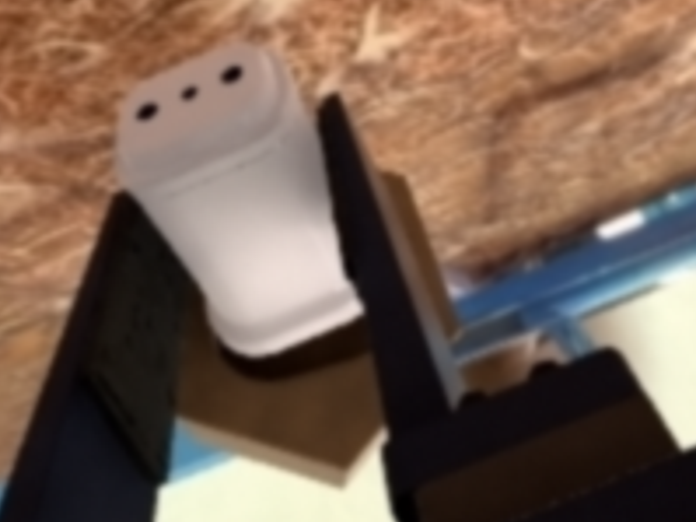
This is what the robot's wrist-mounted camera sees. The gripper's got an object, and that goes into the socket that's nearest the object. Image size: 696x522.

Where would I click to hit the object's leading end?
x=300, y=271
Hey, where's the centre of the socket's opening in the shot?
x=300, y=284
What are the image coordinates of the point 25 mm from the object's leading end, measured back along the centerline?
x=258, y=204
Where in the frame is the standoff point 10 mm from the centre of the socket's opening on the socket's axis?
x=299, y=270
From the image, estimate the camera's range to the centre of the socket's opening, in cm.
20.2 cm
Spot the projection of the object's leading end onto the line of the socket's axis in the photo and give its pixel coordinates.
x=299, y=270
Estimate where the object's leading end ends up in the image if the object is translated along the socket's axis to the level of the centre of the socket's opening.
x=300, y=284
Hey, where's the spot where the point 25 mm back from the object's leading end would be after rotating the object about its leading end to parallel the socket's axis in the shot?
x=297, y=232
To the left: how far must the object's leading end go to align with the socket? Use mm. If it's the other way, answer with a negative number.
+0.1
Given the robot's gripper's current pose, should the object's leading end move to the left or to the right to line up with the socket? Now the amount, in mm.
0.1 mm left
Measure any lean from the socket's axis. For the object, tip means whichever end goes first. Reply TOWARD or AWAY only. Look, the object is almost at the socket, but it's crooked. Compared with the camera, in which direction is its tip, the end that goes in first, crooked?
TOWARD
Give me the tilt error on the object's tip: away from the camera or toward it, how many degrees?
Toward the camera, 19°
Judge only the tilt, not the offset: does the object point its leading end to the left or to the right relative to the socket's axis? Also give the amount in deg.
19° right
